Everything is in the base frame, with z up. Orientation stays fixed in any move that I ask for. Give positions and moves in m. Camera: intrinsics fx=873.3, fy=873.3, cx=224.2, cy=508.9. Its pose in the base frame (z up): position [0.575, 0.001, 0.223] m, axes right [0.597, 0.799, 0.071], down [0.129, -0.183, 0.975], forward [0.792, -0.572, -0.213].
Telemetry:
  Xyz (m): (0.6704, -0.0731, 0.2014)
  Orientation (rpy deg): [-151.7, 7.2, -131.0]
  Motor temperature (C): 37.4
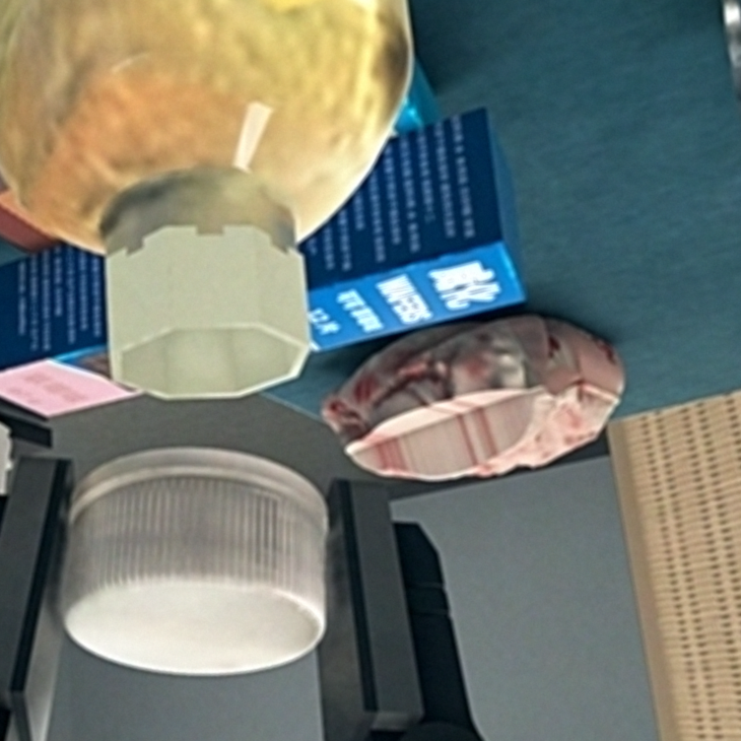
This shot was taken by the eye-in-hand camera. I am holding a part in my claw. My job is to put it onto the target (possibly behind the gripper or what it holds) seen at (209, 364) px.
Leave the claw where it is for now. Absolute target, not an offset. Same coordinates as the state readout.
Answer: (0.6704, -0.0731, 0.2014)
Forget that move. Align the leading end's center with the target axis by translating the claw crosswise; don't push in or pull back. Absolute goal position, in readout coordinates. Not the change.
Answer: (0.6723, -0.0705, 0.2014)
